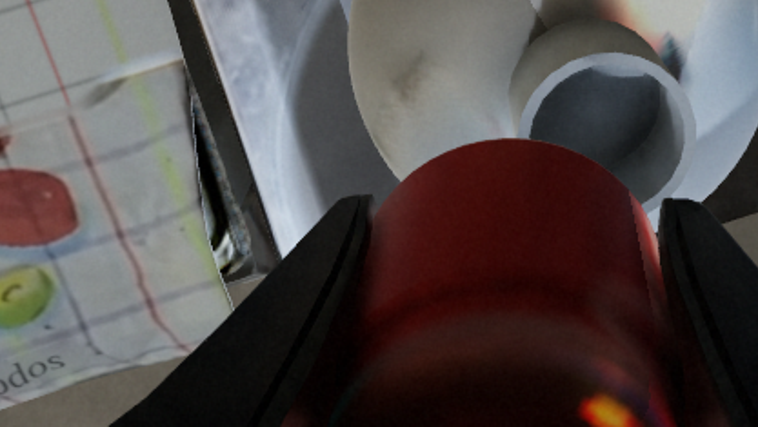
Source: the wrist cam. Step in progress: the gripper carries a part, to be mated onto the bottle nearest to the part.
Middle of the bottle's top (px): [607, 140]
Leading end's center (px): [511, 267]
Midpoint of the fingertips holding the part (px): [511, 257]
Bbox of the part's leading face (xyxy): [364, 131, 658, 393]
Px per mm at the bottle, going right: 8.1
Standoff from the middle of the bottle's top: 27.2 mm
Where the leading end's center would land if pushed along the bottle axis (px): [495, 155]
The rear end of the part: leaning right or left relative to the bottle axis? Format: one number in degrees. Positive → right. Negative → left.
-6
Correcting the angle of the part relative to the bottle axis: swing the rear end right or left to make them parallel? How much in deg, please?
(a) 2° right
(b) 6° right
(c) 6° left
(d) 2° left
b
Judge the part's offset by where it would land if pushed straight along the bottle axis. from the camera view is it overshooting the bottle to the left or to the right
to the left
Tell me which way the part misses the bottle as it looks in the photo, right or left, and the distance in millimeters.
Left, 13.6 millimeters
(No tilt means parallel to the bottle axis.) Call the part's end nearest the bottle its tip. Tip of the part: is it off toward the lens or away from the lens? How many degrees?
Toward the lens, 3°
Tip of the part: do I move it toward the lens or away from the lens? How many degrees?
Away from the lens, 3°
